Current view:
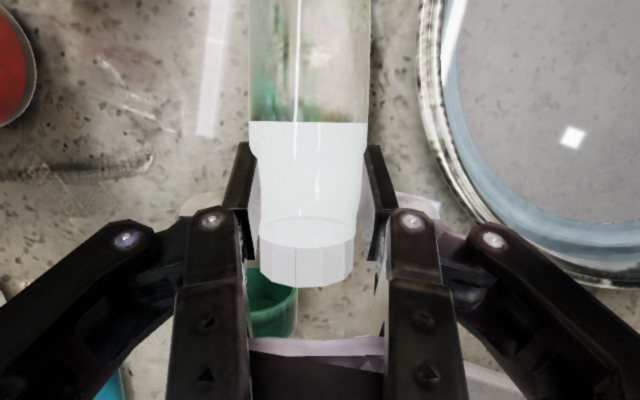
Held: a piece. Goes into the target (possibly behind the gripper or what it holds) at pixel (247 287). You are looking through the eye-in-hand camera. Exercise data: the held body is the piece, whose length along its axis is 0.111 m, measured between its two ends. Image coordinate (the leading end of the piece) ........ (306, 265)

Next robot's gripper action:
Shift the piece 23.9 mm left and 7.2 mm farther from the camera. Then guide it straight in.
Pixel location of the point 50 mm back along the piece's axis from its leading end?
(307, 136)
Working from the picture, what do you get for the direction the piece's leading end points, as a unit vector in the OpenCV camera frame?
[-0.01, 0.97, 0.24]
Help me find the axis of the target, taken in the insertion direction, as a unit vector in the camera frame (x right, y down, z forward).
[-0.02, 0.97, 0.22]
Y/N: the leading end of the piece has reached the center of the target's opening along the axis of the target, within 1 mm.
no
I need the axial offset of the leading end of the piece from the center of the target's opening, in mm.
12.4 mm
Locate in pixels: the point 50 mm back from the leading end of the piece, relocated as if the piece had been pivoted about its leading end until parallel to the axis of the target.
(308, 136)
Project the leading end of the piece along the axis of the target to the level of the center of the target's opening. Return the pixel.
(306, 294)
